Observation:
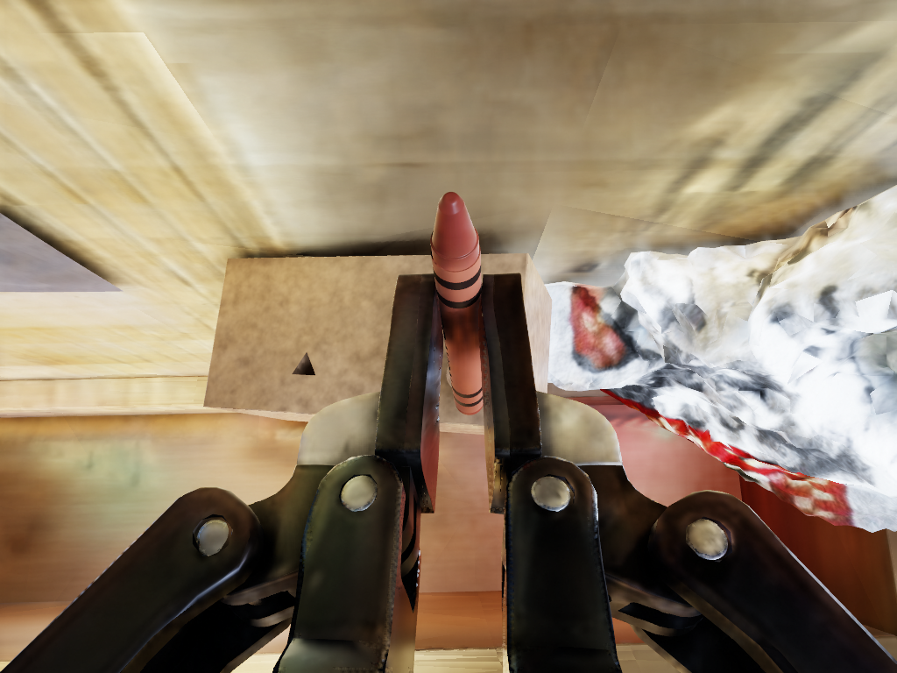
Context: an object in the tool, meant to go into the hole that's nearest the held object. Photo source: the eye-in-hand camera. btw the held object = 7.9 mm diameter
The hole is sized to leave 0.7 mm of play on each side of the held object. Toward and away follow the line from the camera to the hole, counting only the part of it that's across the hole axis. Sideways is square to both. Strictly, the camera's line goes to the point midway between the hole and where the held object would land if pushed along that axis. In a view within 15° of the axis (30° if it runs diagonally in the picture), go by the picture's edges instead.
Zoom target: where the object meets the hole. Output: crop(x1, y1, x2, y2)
crop(370, 290, 550, 470)
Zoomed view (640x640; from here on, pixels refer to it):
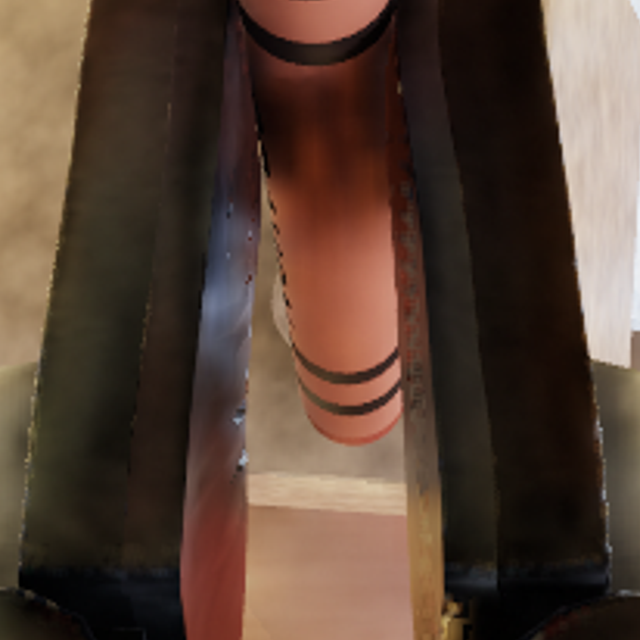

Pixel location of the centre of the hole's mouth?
[329, 299]

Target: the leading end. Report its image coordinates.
[354, 400]

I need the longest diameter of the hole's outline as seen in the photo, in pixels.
122

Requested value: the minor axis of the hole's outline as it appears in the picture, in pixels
115

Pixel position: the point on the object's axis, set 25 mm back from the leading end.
[342, 270]

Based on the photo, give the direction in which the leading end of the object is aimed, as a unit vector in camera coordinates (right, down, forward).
[0.06, 0.43, 0.90]

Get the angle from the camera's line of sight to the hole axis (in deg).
18

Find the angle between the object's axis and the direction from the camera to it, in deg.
19

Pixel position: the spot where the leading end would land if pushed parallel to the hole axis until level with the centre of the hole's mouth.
[366, 405]

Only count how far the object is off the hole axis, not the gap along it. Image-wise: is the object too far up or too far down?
Too far down

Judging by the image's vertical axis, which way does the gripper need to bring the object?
Up

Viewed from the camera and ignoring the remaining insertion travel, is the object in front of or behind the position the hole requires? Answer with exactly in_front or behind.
in_front

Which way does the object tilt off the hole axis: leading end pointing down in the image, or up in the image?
down

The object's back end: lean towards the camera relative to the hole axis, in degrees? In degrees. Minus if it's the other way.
6

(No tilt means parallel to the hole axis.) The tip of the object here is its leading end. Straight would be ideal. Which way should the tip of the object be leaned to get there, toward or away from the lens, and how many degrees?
Toward the lens, 6°
